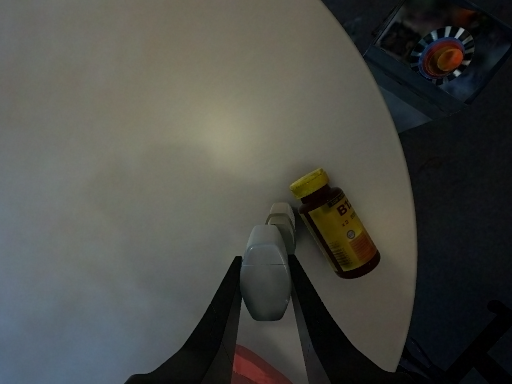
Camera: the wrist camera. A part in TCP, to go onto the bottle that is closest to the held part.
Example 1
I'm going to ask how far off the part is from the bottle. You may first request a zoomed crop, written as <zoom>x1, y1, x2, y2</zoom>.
<zoom>200, 180, 320, 300</zoom>
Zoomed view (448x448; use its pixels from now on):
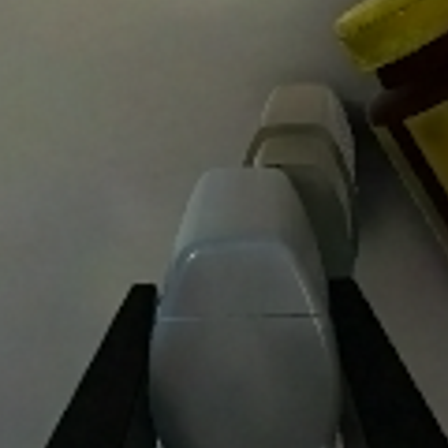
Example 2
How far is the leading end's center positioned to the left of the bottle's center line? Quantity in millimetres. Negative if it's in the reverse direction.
8
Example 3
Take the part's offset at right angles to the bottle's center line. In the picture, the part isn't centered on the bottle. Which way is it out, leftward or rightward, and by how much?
Leftward, 8 mm
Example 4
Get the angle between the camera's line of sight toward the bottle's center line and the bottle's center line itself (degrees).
20°
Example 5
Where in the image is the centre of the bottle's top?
[292, 260]
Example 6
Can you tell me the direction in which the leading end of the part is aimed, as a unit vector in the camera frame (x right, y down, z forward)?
[0.05, -0.10, 0.99]
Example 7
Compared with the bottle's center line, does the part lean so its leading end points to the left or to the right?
Left
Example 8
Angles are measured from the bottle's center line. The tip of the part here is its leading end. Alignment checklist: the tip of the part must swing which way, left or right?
right
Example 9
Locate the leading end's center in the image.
[247, 279]
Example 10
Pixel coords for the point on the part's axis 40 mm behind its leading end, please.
[245, 371]
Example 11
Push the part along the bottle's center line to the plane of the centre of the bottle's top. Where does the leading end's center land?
[249, 270]
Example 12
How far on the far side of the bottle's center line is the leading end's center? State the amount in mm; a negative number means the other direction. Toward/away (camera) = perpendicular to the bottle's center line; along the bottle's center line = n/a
4
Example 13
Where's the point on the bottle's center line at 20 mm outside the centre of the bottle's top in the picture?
[287, 298]
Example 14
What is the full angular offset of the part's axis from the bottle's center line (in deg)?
5°
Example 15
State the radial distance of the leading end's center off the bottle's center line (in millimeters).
9 mm
